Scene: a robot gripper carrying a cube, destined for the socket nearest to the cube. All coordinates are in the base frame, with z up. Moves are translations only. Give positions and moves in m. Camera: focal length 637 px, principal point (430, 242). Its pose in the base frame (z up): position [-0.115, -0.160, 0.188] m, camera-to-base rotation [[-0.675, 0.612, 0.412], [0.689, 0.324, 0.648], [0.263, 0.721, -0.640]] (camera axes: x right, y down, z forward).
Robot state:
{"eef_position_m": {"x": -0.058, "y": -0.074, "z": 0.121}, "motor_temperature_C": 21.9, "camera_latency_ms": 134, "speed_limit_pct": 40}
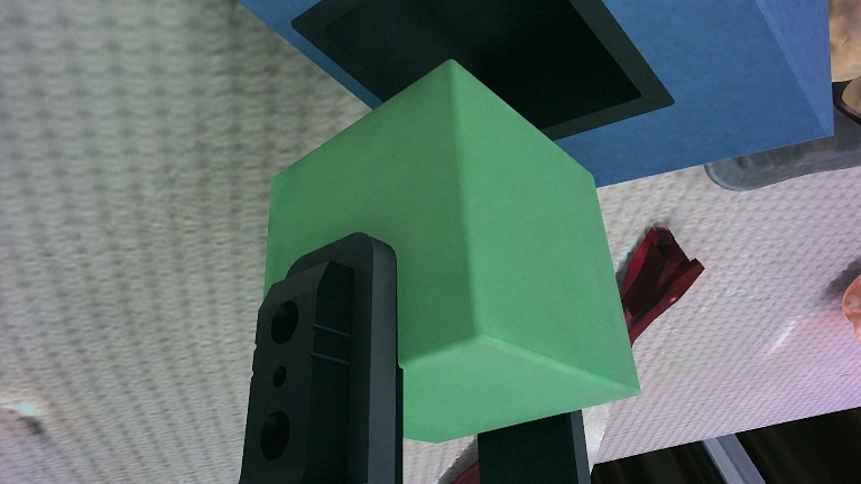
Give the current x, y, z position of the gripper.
{"x": -0.058, "y": -0.074, "z": 0.121}
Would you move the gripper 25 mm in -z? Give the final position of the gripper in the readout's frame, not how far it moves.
{"x": -0.058, "y": -0.074, "z": 0.096}
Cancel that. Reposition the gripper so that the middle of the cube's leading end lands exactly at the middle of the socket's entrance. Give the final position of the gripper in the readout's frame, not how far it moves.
{"x": -0.079, "y": -0.075, "z": 0.105}
